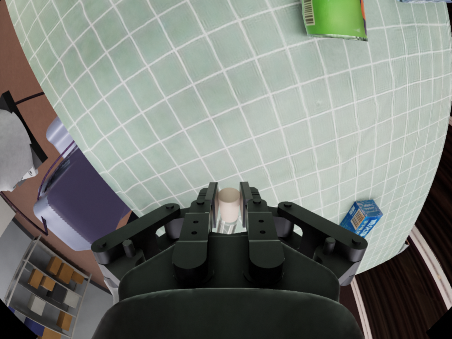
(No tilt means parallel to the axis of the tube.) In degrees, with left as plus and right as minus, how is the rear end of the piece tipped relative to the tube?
+10°
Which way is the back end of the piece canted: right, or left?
It's canted left.
